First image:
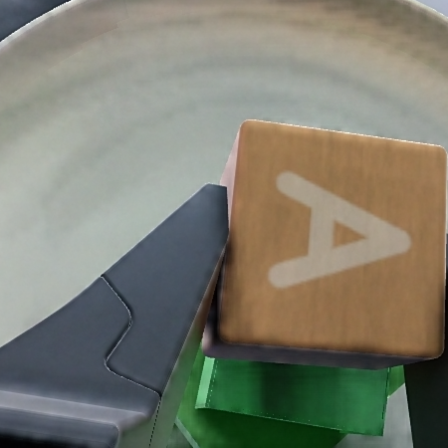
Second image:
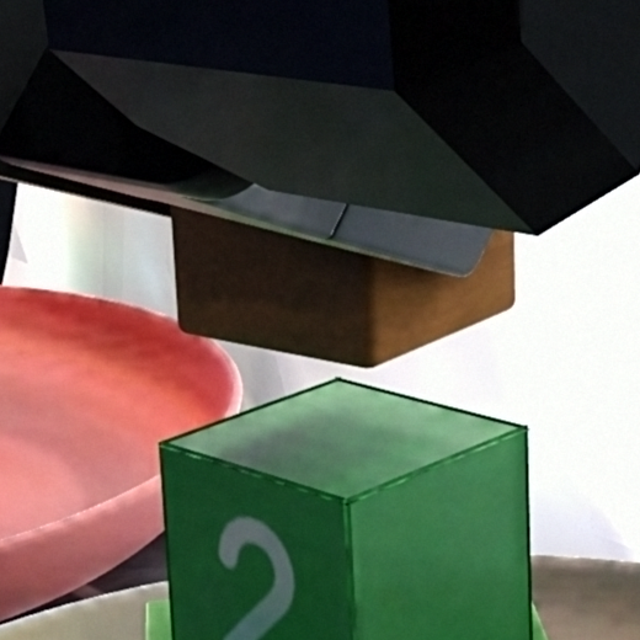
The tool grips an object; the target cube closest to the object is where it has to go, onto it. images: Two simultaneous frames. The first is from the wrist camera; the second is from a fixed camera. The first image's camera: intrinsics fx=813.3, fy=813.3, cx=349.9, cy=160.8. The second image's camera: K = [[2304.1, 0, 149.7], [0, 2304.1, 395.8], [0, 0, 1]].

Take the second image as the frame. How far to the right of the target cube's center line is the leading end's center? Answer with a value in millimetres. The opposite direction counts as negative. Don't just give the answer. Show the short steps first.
Leading end at (347, 322), target cube at (342, 436)
Gap along the axis ≈ 11.1 mm
Pushed straight on, it lands at (351, 411)
Its miss has a component of 10.5 px to the right
Scale that way ≈ 8.54 px/mm
Offset = 10.5 / 8.54 = 1.2 mm
So: 1.2
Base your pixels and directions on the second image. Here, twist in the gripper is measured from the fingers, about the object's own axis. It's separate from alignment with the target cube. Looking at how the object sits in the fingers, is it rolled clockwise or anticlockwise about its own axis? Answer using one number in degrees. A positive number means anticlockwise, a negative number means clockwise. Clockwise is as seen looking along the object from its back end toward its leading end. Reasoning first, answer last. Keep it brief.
Across its leading end, its midline runs from (253, 305) to (449, 340)
Square in the fingers, that would run from (260, 303) to (441, 343)
So it's rolled about 5° anticlockwise
So: 5
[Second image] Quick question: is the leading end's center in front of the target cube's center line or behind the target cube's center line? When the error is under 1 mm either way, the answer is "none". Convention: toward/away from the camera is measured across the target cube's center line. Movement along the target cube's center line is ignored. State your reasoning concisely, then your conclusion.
The second image: leading end at (347, 322), target cube at (342, 436)
The first image: leading end at (300, 272), target cube at (310, 329)
Let g be the gap along the axis, d the offset away from the second image's camera, and s the offset to the right in the second image
s ≈ 1.2 mm
In the second image it looks 13.4 mm out along the axis: 0.94 g + 0.33 d = 13.4
In the first image it looks -9.0 mm across the axis (down is positive): -0.99 d - 0.15 s = -9.0
Solving: g = 11.1 mm, d = 8.9 mm
So: Behind
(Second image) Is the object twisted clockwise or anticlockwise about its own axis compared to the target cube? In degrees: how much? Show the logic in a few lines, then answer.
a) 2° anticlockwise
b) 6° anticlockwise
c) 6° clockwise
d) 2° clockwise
Across its leading end, its midline runs from (253, 305) to (449, 340)
Matched to the target cube, that would run from (261, 302) to (441, 343)
So it's rolled about 6° anticlockwise
So: b
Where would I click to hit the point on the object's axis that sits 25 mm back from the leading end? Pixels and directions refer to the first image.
(335, 241)
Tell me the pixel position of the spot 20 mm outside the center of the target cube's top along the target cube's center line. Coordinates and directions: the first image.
(337, 316)
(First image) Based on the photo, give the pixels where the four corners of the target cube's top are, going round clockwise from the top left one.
(240, 225), (406, 260), (383, 437), (203, 407)
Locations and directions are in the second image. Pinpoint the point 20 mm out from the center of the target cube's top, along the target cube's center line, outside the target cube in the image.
(334, 269)
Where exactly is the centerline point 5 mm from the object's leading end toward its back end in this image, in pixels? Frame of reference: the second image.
(346, 281)
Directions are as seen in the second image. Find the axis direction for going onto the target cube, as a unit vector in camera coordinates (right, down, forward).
[0.07, 0.95, 0.31]
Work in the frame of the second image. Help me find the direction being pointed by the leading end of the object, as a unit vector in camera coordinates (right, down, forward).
[0.06, 0.95, 0.31]
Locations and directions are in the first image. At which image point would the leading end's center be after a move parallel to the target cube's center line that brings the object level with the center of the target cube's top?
(288, 283)
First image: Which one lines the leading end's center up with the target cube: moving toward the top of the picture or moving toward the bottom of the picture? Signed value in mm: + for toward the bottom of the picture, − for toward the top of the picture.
8.0
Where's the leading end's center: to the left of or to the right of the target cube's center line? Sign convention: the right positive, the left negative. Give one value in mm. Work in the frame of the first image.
-4.2
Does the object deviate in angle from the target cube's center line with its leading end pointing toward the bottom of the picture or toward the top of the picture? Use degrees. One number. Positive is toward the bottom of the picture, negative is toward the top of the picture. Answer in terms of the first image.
0
